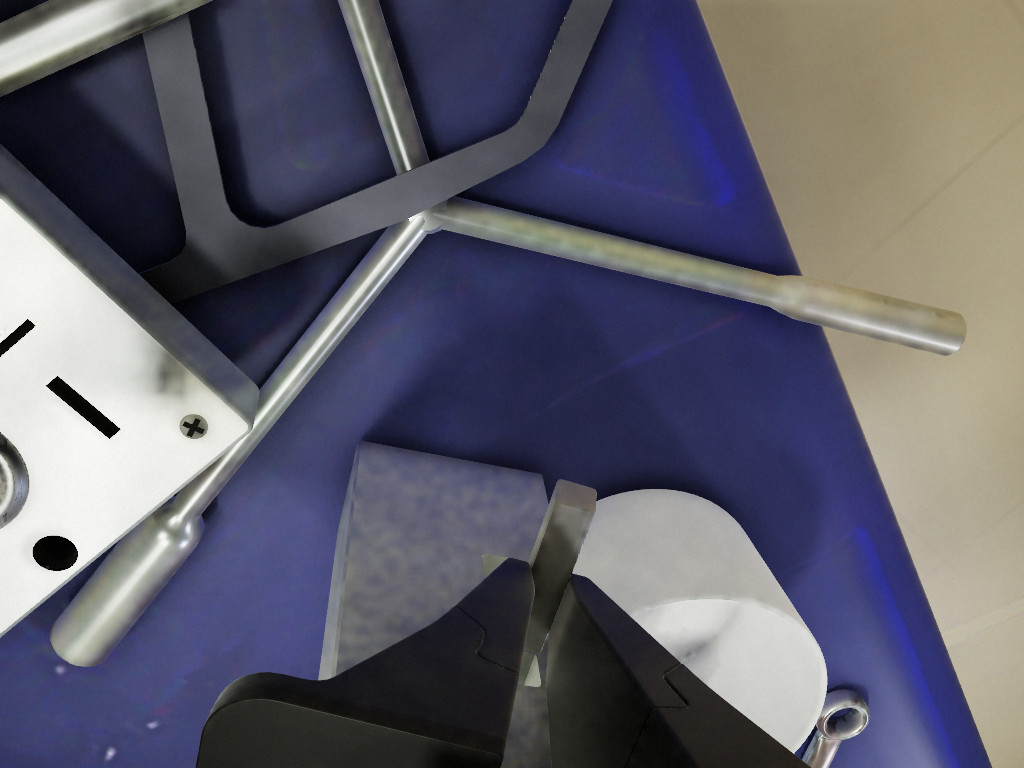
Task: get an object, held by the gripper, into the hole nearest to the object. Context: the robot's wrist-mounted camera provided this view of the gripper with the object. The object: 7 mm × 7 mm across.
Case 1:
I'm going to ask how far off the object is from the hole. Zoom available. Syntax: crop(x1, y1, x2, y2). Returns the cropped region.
crop(430, 480, 660, 710)
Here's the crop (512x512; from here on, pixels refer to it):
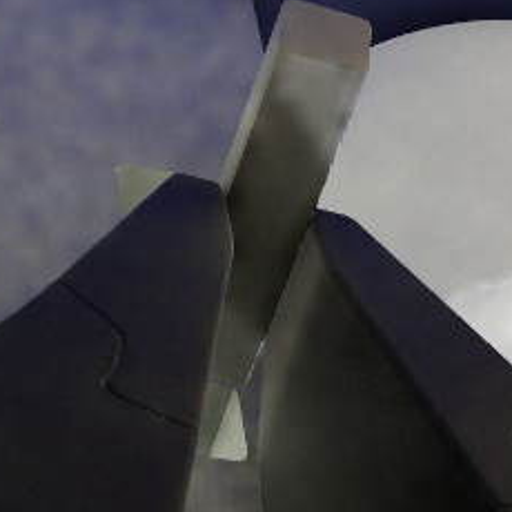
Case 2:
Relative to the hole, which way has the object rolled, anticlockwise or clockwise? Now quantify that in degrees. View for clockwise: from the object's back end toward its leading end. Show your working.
Across its leading end, its midline runs from (167, 336) to (250, 360)
Matched to the hole, that would run from (167, 342) to (250, 354)
So it's rolled about 11° clockwise
=> 11 deg clockwise
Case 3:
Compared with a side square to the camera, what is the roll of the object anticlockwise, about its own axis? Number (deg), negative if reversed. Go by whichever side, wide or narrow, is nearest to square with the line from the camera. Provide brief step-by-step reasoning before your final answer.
Across its leading end, its midline runs from (167, 336) to (250, 360)
Square to the camera, that would run from (169, 332) to (249, 364)
So it's rolled about 9° anticlockwise
=> 9
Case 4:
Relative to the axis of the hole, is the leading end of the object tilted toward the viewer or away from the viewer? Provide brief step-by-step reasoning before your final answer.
If it were straight, the object would be seen about 52° from end-on
It's seen about 48° from end-on
Its back end leans 52 - 48 = 4° toward the viewer, so its leading end points away from the viewer
=> away
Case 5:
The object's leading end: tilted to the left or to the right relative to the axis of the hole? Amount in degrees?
1 deg left
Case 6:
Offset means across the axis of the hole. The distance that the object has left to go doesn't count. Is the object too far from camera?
Yes
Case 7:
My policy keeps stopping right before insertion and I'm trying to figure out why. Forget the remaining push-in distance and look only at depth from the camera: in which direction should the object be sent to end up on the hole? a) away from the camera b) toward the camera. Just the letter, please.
b
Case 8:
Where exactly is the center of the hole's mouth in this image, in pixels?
(191, 416)
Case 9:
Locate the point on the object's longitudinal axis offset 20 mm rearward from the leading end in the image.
(278, 163)
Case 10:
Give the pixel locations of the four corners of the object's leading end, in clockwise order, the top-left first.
(172, 307), (253, 330), (246, 390), (162, 367)
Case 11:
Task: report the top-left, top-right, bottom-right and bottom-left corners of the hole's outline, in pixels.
(136, 371), (236, 386), (249, 462), (143, 447)
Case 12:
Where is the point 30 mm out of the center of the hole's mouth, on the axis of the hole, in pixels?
(296, 116)
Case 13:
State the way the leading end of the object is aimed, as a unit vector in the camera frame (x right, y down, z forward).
[-0.26, 0.84, 0.48]
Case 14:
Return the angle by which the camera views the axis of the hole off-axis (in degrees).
50
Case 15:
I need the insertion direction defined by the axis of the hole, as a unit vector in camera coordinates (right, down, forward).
[-0.26, 0.87, 0.41]
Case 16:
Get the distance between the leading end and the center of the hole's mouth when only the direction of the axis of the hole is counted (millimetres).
3.8
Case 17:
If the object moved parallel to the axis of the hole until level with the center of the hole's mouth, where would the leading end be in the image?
(196, 383)
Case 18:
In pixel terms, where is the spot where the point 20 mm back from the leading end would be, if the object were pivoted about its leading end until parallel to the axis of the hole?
(277, 152)
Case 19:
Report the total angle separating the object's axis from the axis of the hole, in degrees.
4
